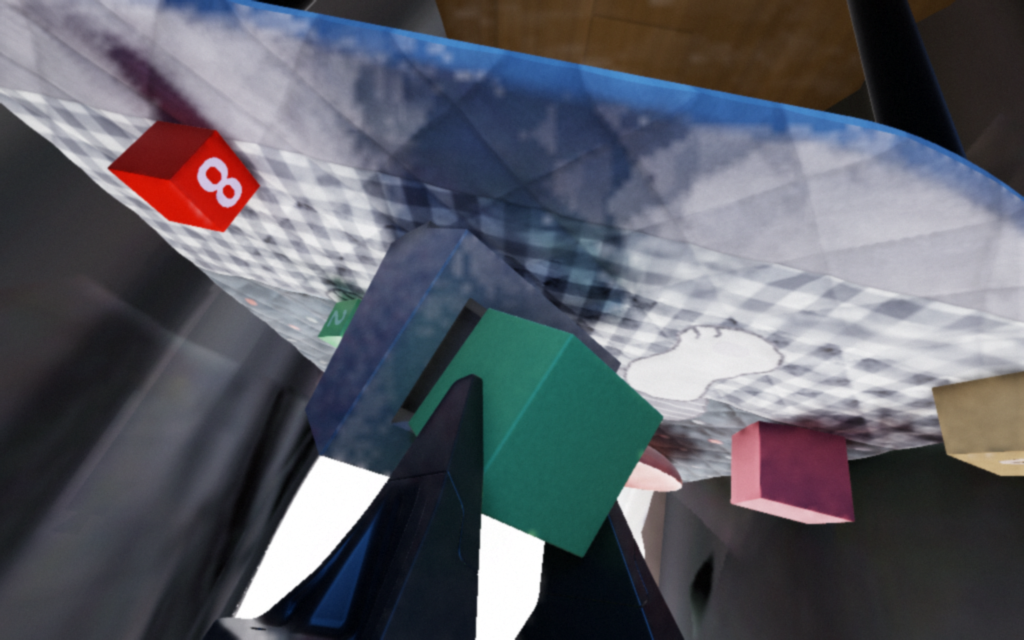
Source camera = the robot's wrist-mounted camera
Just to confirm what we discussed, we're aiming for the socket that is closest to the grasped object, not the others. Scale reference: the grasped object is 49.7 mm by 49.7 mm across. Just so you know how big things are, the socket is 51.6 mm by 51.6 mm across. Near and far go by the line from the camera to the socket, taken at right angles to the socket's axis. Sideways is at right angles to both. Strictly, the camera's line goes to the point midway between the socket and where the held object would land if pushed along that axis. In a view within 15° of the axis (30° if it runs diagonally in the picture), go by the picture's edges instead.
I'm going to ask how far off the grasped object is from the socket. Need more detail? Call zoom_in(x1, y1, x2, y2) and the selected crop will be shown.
zoom_in(250, 220, 640, 610)
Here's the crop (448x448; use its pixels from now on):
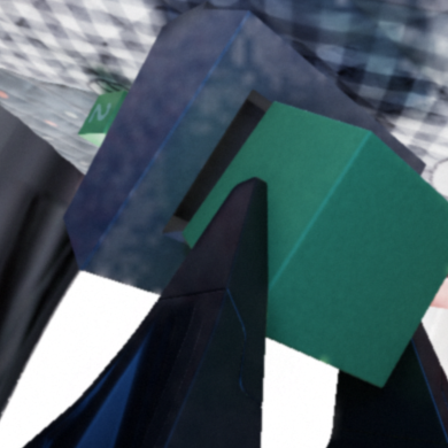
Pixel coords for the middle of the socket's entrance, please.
(267, 192)
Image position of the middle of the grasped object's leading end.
(283, 201)
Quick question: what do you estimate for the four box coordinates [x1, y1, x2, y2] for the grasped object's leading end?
[179, 99, 366, 293]
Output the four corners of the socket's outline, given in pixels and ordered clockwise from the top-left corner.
(252, 88), (350, 160), (279, 282), (160, 233)
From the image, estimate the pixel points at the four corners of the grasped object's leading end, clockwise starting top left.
(273, 99), (366, 176), (292, 293), (179, 233)
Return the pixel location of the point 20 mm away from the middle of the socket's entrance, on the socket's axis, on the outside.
(299, 214)
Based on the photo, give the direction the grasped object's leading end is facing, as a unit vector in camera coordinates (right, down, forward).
[-0.49, -0.16, 0.86]
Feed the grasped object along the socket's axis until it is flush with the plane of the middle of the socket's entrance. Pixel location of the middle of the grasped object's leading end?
(276, 197)
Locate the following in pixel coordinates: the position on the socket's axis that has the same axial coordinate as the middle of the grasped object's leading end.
(273, 197)
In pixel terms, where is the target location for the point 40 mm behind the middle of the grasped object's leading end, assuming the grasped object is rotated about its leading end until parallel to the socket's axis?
(362, 255)
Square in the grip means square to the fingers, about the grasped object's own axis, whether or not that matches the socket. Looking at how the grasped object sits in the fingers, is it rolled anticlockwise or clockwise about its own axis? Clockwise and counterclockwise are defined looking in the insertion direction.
clockwise
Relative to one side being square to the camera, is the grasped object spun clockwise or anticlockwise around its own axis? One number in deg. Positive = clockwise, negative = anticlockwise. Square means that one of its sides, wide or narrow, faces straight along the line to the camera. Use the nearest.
-1.7
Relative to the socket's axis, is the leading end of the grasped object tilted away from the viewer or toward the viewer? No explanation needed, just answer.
away
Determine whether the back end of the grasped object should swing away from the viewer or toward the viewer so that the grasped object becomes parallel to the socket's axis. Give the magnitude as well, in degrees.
away, 4.7 degrees
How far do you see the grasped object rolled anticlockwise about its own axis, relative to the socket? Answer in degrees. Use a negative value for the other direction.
-3.3
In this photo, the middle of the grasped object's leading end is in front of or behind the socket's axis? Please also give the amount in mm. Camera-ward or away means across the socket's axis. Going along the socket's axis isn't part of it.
behind, 5 mm
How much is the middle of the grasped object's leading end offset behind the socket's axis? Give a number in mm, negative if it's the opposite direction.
5
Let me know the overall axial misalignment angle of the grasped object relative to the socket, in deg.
4.8 degrees
